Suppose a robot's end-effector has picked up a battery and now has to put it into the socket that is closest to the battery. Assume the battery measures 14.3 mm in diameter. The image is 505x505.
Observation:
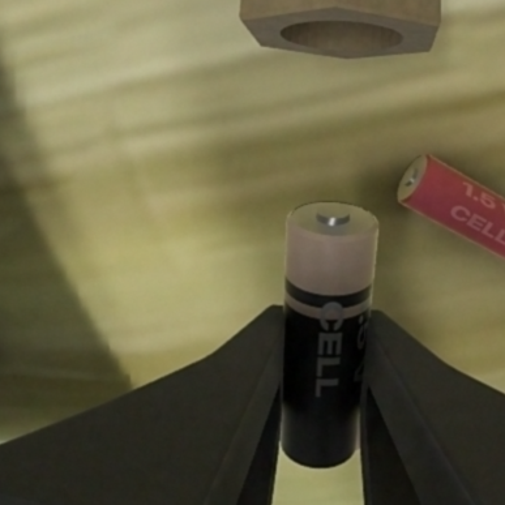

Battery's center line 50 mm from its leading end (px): [318, 443]
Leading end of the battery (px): [333, 211]
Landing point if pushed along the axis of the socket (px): [341, 37]
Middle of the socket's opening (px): [341, 37]
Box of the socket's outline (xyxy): [280, 20, 403, 50]
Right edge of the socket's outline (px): [403, 40]

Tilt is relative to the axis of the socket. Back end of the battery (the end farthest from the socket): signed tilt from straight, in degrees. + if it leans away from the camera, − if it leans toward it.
22.3°

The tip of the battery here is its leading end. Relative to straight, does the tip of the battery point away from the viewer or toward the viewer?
toward
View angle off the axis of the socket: 76.2°

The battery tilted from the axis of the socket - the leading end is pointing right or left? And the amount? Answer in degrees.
Right, 1.0°
